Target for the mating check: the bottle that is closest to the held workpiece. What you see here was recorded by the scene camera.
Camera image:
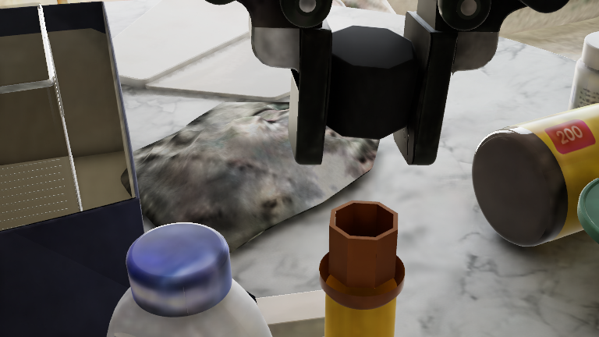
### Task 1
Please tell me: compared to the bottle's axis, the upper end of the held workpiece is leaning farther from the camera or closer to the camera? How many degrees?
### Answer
6° closer
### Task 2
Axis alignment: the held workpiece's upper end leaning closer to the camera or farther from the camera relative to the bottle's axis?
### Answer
closer
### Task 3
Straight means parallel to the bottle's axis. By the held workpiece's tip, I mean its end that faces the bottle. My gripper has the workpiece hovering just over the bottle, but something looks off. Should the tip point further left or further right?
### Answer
Further right.
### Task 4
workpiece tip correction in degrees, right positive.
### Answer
5
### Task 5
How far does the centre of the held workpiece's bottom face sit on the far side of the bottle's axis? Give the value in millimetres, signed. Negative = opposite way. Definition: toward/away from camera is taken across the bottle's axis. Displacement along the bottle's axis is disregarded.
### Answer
-2.0
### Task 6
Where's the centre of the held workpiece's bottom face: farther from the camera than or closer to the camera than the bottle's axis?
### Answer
closer
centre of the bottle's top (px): [364, 219]
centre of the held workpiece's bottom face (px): [360, 115]
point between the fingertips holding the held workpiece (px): [360, 151]
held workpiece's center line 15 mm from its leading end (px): [367, 67]
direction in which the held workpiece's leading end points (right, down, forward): [-0.07, 0.79, 0.61]
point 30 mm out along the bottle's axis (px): [367, 131]
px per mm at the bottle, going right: 3.3
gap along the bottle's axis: 36.2 mm
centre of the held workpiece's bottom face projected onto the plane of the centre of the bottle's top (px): [356, 222]
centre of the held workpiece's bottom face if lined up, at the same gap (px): [368, 112]
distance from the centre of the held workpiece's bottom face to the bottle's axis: 2.9 mm
